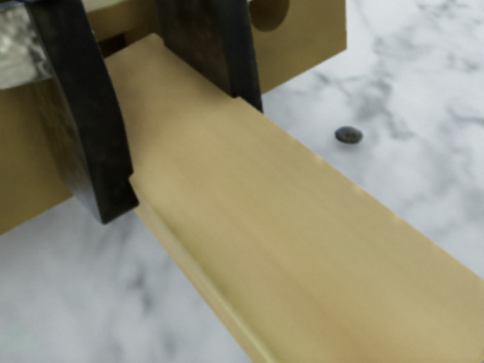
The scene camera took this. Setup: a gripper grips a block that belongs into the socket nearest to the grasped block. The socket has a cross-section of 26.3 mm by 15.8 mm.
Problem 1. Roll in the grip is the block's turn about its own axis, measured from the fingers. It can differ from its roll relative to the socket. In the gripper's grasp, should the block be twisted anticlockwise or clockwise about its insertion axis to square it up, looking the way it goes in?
Clockwise
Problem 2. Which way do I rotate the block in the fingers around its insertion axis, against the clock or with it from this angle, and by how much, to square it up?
With the clock, 9°
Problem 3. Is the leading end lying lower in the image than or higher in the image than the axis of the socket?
Lower
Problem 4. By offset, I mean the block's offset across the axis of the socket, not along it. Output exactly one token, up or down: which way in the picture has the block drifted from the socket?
down
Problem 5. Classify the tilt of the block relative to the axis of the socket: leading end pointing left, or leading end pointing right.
Left
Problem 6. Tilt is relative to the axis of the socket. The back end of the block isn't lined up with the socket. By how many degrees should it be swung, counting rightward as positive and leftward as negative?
-5°
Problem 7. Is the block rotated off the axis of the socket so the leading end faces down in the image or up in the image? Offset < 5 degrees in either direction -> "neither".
Up
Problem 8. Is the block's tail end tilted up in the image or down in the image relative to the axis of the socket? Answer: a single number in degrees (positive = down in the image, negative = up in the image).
13
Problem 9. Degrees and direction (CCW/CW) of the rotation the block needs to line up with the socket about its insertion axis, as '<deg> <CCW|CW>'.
6 CW
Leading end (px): (113, 81)
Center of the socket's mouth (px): (105, 73)
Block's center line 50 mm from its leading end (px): (278, 243)
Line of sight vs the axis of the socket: 29 degrees
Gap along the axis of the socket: 0.43 cm
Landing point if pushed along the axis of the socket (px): (105, 76)
